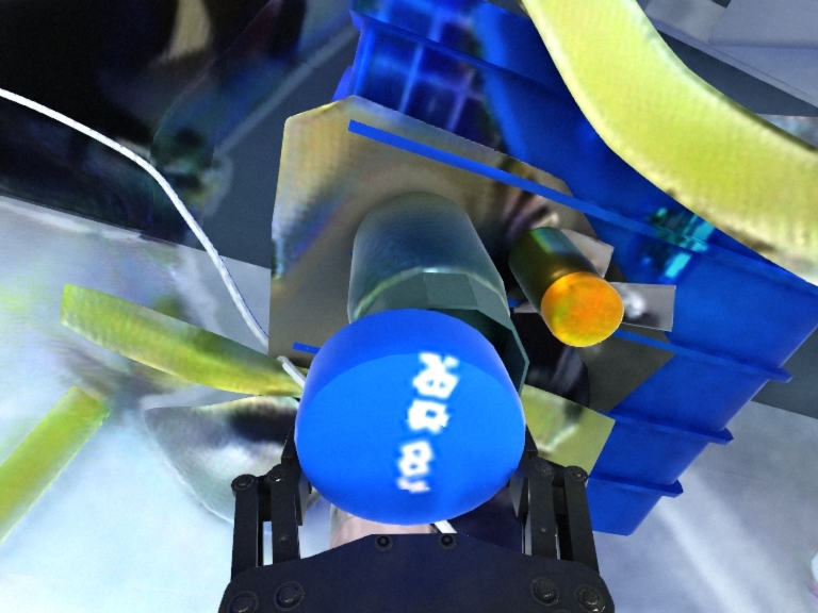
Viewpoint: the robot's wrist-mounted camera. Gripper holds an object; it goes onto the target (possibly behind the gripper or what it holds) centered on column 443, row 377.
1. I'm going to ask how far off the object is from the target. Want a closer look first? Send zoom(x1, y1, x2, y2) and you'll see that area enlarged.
zoom(200, 90, 670, 560)
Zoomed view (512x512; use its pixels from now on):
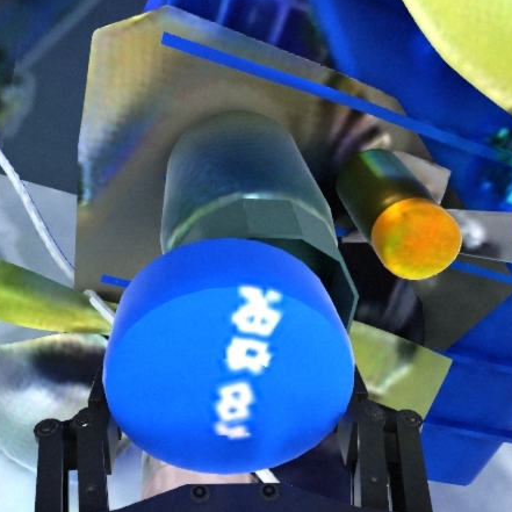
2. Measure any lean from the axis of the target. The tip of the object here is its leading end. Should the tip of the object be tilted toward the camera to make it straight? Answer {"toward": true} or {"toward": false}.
{"toward": true}
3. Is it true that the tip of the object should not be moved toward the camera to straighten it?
No
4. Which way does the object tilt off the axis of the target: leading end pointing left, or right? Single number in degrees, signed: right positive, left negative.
1
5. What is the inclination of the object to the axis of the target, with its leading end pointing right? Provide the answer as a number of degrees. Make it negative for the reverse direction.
1
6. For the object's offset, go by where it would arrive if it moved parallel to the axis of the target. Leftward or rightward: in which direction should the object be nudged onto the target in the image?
Rightward
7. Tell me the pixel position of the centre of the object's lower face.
(225, 334)
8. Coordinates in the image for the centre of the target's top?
(264, 313)
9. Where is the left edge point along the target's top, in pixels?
(171, 327)
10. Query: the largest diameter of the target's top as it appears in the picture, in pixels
187 px
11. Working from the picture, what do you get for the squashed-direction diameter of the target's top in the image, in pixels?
144 px
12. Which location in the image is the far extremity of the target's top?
(273, 380)
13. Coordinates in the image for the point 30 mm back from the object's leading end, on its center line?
(229, 400)
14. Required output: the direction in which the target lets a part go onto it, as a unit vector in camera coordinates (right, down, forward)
[-0.07, -0.51, 0.86]
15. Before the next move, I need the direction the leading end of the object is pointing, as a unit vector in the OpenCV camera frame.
[-0.04, -0.44, 0.90]
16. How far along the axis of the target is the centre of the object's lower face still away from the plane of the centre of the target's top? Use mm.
10.1 mm
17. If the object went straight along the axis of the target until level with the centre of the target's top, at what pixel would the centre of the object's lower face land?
(223, 315)
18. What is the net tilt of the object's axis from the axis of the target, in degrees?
5 degrees
